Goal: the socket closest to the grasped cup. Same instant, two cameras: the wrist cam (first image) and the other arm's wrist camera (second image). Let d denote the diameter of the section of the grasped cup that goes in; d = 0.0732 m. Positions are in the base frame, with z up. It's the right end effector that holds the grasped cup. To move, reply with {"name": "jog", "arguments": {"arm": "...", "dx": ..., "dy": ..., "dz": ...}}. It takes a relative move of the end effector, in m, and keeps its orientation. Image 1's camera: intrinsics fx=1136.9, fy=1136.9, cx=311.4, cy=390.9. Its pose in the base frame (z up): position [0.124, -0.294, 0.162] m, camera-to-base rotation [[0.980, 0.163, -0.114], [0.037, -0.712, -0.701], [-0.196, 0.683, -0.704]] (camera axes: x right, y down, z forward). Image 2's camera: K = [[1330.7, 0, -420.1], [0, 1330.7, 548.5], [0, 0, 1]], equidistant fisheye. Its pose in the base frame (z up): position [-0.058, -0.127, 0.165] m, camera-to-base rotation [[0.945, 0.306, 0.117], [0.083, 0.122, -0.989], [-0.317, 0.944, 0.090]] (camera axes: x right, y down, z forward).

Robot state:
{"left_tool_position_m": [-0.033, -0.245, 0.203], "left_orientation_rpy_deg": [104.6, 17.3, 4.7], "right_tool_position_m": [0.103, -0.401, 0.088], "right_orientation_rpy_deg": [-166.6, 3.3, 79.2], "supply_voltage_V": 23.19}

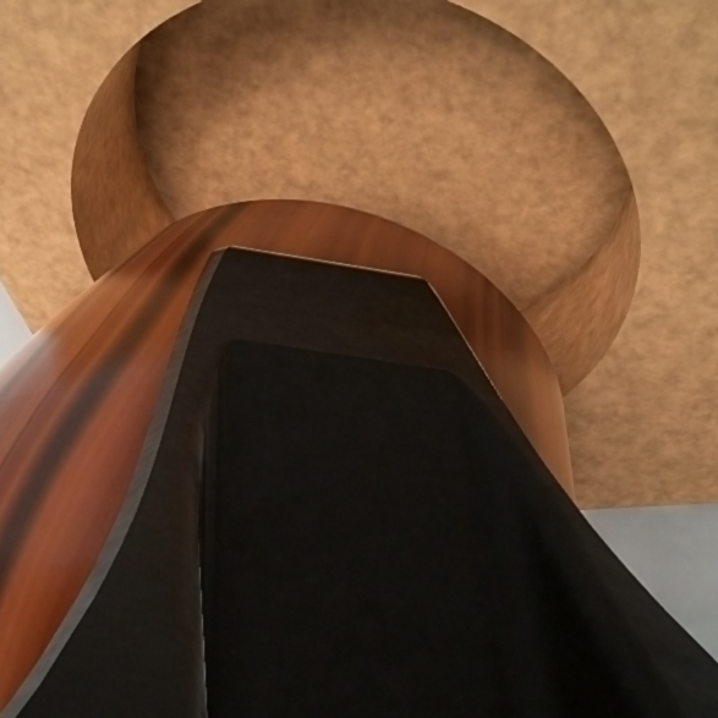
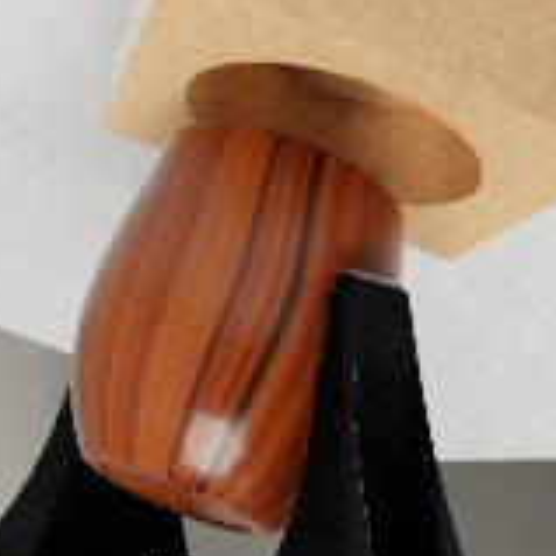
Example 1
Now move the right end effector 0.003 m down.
{"name": "jog", "arguments": {"arm": "right", "dx": 0.000, "dy": 0.000, "dz": -0.003}}
